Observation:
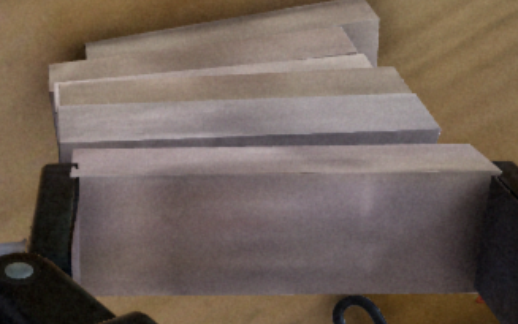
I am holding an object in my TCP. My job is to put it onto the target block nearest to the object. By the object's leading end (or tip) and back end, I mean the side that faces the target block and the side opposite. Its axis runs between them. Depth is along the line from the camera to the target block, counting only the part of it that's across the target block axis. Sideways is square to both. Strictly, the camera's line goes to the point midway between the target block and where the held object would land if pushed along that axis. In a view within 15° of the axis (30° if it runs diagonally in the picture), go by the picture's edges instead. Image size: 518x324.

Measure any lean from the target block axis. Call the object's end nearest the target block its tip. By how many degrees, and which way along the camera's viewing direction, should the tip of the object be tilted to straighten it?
14° toward the camera
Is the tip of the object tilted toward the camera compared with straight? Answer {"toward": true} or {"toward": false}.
{"toward": false}
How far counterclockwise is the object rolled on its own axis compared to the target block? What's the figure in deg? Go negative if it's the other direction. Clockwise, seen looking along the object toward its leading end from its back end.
0
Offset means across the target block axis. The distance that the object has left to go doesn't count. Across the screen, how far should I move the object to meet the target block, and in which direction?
2.6 mm to the left
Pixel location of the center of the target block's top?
[245, 186]
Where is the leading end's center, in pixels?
[265, 204]
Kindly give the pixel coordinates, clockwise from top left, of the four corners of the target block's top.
[57, 141], [443, 127], [415, 227], [60, 242]
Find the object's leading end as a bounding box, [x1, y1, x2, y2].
[72, 143, 469, 262]
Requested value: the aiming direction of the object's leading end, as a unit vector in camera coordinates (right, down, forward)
[0.02, -0.40, 0.92]
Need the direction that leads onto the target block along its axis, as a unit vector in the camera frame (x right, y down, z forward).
[-0.05, -0.60, 0.80]
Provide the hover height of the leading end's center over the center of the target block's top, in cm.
0.75 cm
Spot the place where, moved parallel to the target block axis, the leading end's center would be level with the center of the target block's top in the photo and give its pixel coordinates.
[257, 183]
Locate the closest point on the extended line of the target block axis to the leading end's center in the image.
[252, 208]
